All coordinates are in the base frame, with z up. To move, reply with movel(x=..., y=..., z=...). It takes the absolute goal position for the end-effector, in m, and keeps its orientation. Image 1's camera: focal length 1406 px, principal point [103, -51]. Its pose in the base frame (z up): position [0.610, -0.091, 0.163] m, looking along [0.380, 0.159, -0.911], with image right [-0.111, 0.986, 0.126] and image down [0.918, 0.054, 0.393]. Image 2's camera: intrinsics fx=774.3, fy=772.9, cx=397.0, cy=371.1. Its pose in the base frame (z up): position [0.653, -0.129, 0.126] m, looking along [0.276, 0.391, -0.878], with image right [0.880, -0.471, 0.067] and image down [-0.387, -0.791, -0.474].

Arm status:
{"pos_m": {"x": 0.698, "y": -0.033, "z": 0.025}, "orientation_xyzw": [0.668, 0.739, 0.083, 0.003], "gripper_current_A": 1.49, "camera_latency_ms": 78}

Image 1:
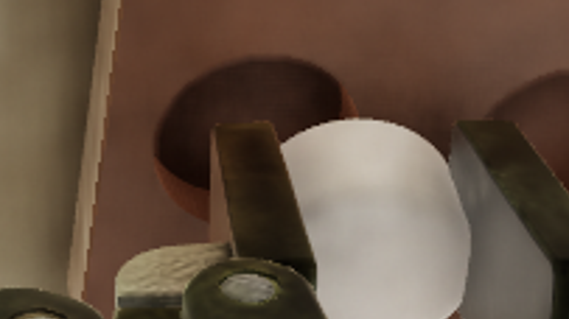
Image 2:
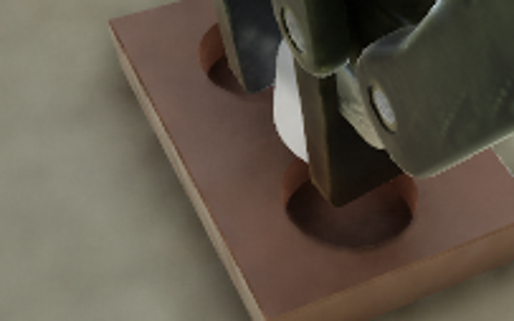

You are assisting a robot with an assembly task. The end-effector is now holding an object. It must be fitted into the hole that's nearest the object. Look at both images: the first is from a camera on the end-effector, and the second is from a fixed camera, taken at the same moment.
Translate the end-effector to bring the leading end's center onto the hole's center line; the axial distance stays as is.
movel(x=0.695, y=-0.044, z=0.025)
